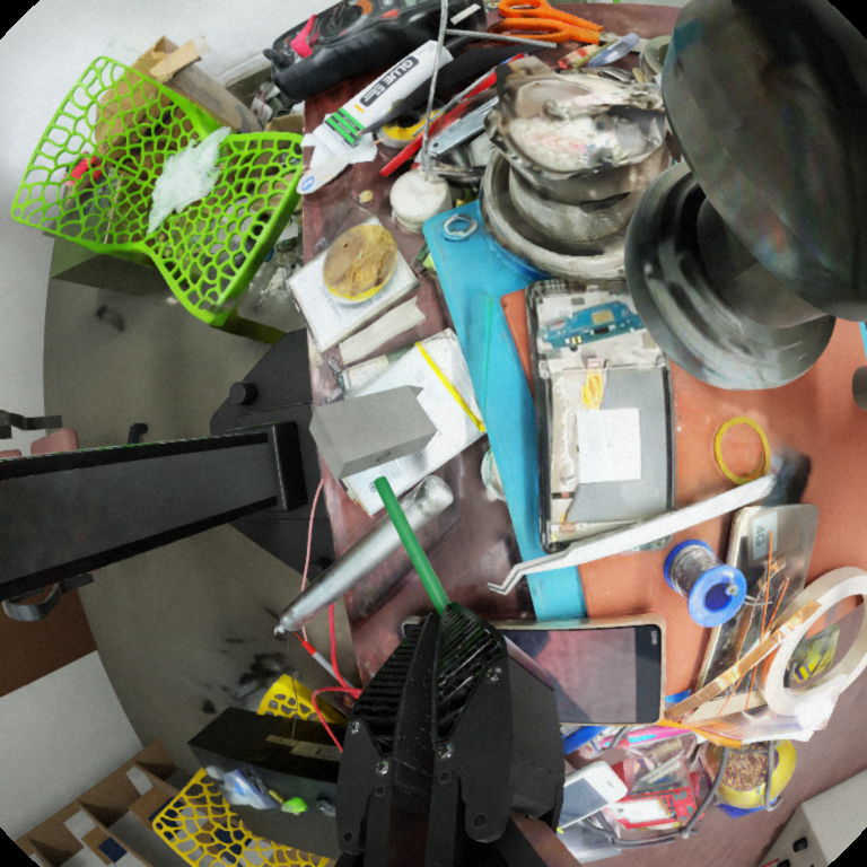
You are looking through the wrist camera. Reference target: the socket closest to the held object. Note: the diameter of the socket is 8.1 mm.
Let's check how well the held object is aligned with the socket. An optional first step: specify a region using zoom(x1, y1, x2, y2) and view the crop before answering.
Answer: zoom(320, 450, 440, 570)
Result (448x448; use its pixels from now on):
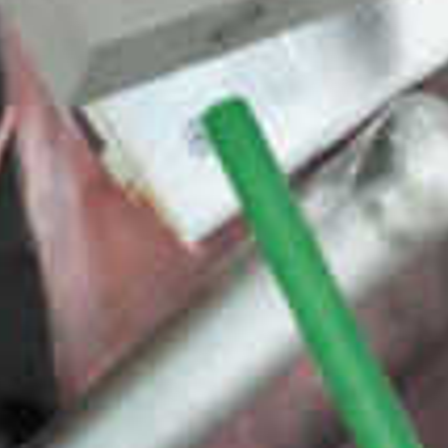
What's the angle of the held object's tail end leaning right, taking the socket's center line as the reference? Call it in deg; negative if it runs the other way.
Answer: -4
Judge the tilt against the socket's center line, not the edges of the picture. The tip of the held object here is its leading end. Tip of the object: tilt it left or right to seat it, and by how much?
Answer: Left by 4°
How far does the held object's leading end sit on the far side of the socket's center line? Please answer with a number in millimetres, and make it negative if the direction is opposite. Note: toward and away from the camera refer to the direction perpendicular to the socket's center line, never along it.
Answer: 2
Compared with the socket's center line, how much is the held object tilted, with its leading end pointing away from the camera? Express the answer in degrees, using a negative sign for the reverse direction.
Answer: 10
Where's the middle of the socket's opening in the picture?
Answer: (238, 24)
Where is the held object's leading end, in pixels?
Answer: (223, 109)
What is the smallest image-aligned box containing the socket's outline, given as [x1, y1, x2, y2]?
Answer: [209, 5, 266, 43]
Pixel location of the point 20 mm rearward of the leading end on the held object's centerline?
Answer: (289, 246)
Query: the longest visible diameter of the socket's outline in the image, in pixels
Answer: 65
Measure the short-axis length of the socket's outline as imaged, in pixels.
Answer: 21
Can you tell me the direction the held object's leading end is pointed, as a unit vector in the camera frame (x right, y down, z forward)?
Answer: [-0.45, -0.76, 0.47]
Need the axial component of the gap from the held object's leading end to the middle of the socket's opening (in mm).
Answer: 8
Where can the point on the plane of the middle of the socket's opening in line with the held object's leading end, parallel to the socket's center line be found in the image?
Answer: (193, 56)
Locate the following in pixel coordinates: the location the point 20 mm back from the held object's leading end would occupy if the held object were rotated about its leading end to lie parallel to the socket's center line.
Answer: (303, 247)
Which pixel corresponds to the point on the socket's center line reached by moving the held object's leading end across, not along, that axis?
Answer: (269, 77)
